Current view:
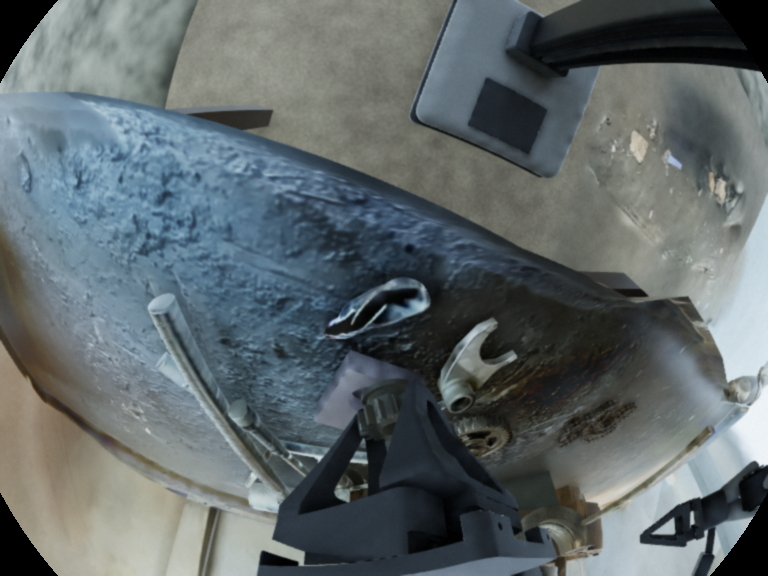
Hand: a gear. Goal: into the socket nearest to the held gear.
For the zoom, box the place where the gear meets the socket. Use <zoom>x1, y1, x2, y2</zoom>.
<zoom>340, 320, 470, 450</zoom>
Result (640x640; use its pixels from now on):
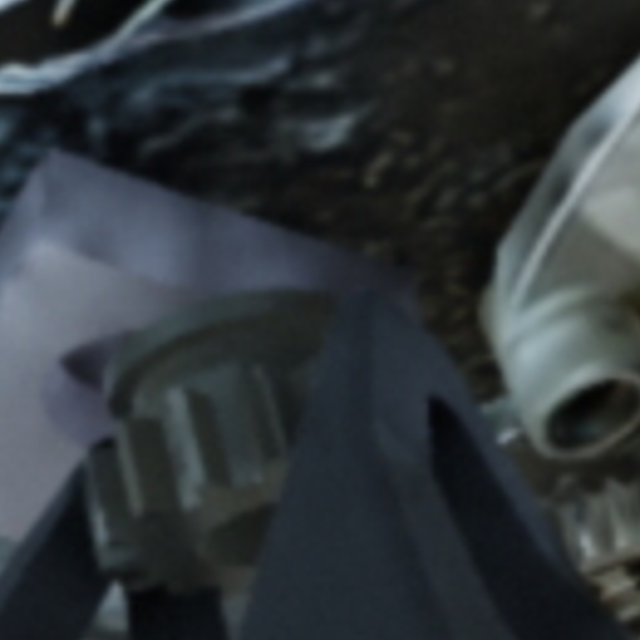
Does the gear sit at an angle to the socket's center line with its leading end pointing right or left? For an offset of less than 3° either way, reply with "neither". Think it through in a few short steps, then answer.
Leading end at (234, 360)
10 mm back along its center line: (255, 436)
If it were straight, that would be at (235, 431)
The difference has a component of 19.8 px right
At about 9.18 px/mm, that's 19.8 / 9.18 = 2.2 mm
Its back end leans asin(2.2 / 10) = 13° that way, so its leading end points left
Answer: Left
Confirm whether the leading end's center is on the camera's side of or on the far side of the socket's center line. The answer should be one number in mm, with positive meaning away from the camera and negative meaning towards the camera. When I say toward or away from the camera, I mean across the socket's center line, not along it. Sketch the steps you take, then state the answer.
Leading end at (234, 360), socket at (161, 402)
Gap along the axis ≈ 9.9 mm
Pushed straight in, it lands at (233, 294)
Its miss has a component of 108.8 px towards the camera
Scale that way ≈ 4.88 px/mm
Offset = 108.8 / 4.88 = 22.3 mm
Answer: -22.3
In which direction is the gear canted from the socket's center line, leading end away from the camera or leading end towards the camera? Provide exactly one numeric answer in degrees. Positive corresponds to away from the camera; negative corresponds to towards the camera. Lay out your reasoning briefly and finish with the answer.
If it were straight, the gear would be seen about 53° from end-on
It's seen about 62° from end-on
Its back end leans 62 - 53 = 9° away from the camera, so its leading end points towards the camera
Answer: -9
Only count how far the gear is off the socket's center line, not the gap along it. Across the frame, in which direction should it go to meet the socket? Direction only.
left
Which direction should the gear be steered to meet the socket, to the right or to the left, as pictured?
It should be steered to the left.
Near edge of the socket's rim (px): (159, 329)
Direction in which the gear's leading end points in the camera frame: [-0.22, -0.64, 0.73]
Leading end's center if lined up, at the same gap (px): (159, 465)
